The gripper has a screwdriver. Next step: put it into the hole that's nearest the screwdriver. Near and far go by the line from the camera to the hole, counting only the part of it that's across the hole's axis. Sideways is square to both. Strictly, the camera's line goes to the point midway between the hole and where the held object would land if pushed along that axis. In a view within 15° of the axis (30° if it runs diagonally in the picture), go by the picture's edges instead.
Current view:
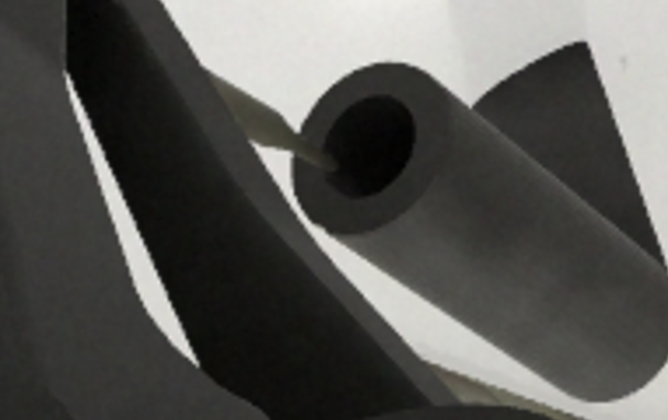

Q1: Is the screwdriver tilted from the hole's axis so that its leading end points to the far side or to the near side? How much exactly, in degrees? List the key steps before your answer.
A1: If it were straight, the screwdriver would be seen about 42° from end-on
It's seen about 37° from end-on
Its back end leans 42 - 37 = 5° to the near side, so its leading end points to the far side
Answer: Far side, 5°
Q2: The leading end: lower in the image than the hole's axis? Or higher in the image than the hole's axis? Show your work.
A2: Leading end at [337, 168], hole at [367, 146]
Gap along the axis ≈ 1.8 mm
Pushed straight in, it lands at [347, 175]
Its miss has a component of 35.8 px toward the bottom of the picture
Scale that way ≈ 10.39 px/mm
Offset = 35.8 / 10.39 = 3.4 mm
Answer: Lower
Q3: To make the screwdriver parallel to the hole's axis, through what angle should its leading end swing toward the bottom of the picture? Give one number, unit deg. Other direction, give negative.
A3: +3
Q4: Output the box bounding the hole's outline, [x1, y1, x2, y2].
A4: [321, 95, 415, 198]
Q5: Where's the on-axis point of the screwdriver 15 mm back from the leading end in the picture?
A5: [248, 117]
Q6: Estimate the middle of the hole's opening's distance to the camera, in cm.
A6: 17.4 cm
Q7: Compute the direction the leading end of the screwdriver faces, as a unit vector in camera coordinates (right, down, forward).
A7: [0.59, 0.42, 0.69]
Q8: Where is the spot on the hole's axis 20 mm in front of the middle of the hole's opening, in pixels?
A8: [246, 55]
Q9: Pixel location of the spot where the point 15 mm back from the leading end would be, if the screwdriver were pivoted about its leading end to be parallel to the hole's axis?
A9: [245, 102]
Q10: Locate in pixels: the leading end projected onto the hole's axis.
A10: [357, 138]
